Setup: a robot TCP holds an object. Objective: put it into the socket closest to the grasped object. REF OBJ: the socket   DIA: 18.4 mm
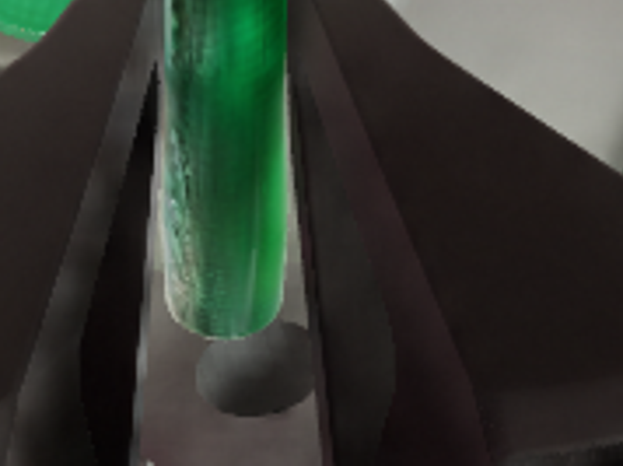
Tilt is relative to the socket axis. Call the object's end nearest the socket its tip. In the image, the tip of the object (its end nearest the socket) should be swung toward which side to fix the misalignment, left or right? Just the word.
right
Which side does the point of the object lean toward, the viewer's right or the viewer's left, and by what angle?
The viewer's left, 13°
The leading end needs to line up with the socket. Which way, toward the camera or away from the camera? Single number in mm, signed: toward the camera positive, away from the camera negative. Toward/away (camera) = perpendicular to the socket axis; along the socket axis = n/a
0.7
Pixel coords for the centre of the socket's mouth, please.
[260, 366]
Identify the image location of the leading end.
[224, 316]
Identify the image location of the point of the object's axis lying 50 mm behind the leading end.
[226, 14]
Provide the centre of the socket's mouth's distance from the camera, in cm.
15.9 cm
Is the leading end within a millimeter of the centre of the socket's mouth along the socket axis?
No
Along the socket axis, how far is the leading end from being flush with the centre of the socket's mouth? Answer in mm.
12.1 mm
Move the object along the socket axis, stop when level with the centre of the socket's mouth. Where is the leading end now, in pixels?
[243, 368]
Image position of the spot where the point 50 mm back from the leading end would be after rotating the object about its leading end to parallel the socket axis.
[123, 21]
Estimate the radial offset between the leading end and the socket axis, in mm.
2.4 mm
